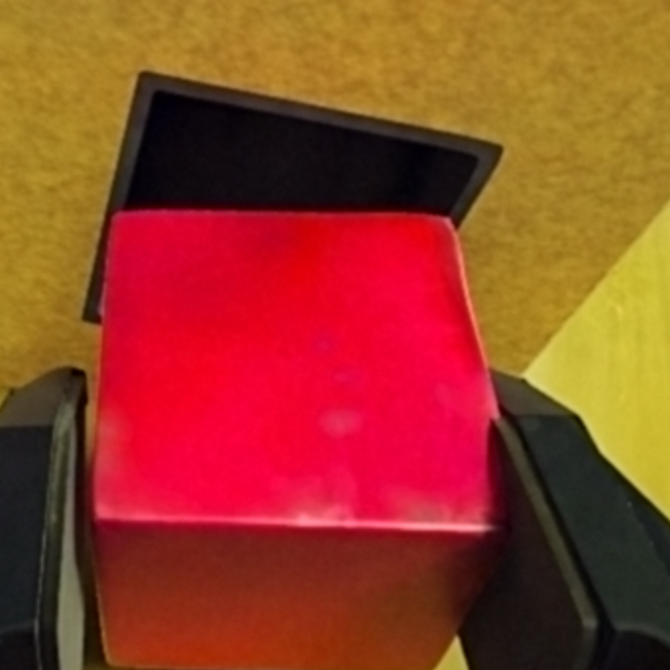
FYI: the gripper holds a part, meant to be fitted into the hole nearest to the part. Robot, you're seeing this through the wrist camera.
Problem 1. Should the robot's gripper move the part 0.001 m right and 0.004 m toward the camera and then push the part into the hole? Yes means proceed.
No. Tilt the part's tail end 2 deg toward the camera, pivoting on its leading end. Turn it 12 deg clockwise, as seen from its tail end. Then make that move, and guide it straight in.
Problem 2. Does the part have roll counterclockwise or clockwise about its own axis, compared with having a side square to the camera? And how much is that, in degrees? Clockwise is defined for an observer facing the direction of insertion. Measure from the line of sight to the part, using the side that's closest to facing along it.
clockwise, 7 deg
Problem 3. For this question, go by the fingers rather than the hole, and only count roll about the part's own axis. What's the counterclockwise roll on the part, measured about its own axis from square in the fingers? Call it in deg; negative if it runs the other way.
-2
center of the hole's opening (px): [271, 244]
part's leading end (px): [267, 319]
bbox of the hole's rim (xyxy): [95, 88, 487, 362]
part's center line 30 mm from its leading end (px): [277, 532]
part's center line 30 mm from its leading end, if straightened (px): [270, 527]
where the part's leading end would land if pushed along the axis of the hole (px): [266, 264]
